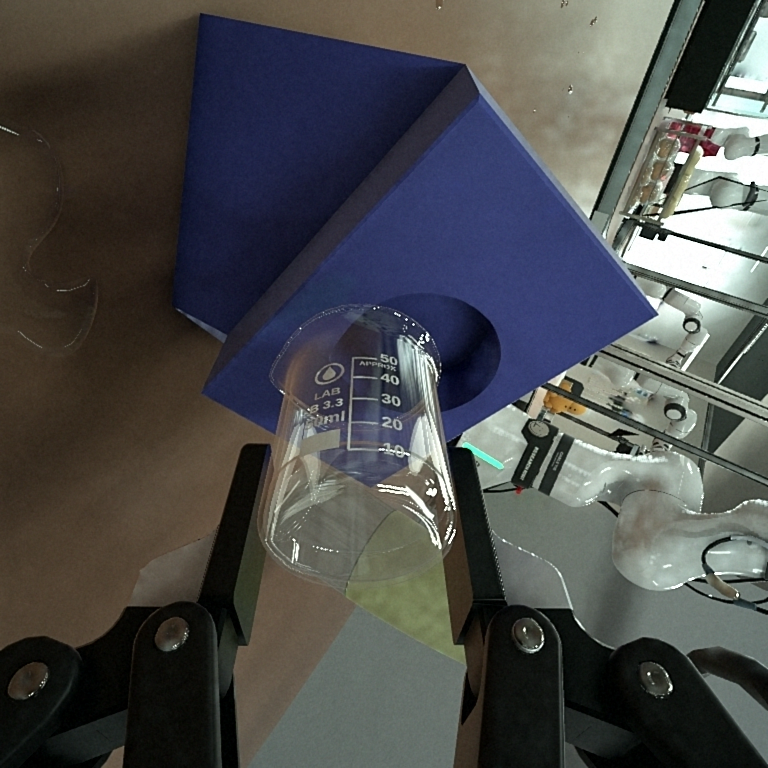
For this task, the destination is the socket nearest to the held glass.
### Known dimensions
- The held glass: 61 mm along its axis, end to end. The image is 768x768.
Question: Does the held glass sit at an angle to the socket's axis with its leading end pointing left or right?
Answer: Left
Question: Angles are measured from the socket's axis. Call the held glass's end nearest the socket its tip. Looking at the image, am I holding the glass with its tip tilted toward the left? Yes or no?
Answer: Yes
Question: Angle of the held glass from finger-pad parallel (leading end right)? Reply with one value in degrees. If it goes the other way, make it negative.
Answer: 0
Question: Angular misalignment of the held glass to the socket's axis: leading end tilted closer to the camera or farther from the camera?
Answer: Farther
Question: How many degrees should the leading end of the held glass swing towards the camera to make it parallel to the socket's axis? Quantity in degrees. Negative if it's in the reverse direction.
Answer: 4
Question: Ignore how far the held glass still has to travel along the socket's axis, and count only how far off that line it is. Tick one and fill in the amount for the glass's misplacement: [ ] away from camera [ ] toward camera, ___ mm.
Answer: Away from camera, 2.5 mm
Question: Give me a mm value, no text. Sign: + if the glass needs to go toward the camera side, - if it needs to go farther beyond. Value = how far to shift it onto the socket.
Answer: 2.5
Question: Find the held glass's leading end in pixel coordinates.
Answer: (355, 370)
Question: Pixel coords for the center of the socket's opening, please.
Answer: (414, 359)
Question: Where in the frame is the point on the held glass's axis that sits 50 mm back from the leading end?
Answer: (350, 504)
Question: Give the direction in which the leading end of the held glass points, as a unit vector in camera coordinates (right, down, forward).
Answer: [-0.02, -0.63, 0.77]
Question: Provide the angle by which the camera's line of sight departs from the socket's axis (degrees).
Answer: 40°
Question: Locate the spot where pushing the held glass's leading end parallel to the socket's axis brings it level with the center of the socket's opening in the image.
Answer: (356, 362)
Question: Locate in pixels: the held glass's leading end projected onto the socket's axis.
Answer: (414, 367)
